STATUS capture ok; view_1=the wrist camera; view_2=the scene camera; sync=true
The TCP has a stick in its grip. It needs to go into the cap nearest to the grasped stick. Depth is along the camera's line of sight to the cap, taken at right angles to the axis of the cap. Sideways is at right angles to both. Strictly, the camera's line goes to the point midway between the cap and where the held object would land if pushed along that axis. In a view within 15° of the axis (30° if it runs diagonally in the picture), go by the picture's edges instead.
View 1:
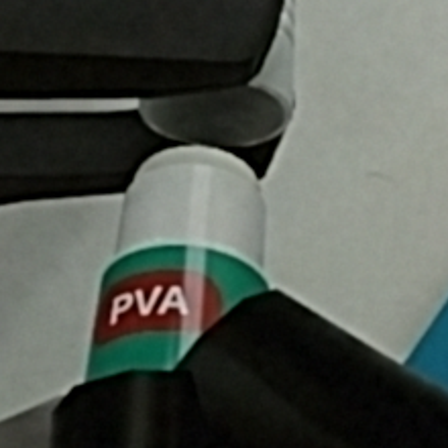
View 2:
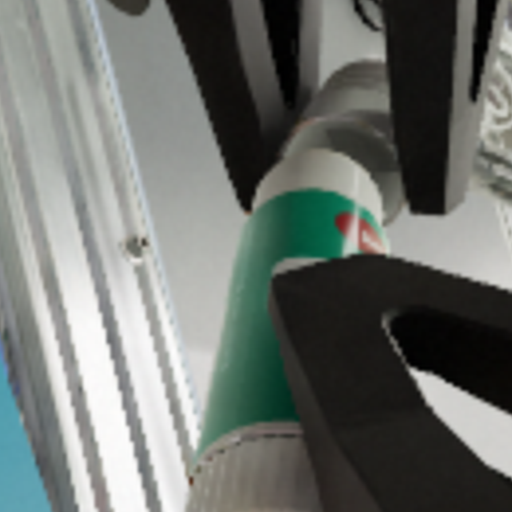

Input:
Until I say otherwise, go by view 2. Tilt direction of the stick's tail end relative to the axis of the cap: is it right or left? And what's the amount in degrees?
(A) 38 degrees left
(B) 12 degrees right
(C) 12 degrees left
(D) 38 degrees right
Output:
B
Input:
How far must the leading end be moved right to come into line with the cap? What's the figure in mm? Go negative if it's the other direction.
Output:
+1.2
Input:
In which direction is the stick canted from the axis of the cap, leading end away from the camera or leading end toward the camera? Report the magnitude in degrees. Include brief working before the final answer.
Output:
Leading end at [319, 198]
50 mm back along its center line: [296, 416]
If it were straight, that would be at [182, 420]
The difference has a component of 50.6 px toward the camera
At about 6.72 px/mm, that's 50.6 / 6.72 = 7.5 mm
Its tail end leans asin(7.5 / 50) = 9° that way, so its leading end points away from the camera
So: Away, 9 degrees
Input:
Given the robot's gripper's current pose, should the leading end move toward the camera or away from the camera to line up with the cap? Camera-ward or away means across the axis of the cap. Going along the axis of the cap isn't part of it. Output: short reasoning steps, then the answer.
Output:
View 2: leading end at [319, 198], cap at [342, 177]
View 1: leading end at [197, 184], cap at [216, 113]
Let g be the gap along the axis, d the offset away from view 2's camera, and s the offset to the right in view 2
s ≈ -1.2 mm
In view 2 it looks 4.2 mm out along the axis: 0.54 g + 0.84 d = 4.2
In view 1 it looks 8.9 mm out along the axis: 0.88 g + 0.23 d - 0.41 s = 8.9
Solving: g = 9.9 mm, d = -1.4 mm
So: Away
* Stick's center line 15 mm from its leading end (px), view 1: [186, 286]
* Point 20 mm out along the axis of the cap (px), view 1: [207, 261]
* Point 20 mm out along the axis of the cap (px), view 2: [300, 247]
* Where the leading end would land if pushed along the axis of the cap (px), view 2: [340, 165]
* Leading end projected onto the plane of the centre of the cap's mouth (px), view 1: [202, 114]
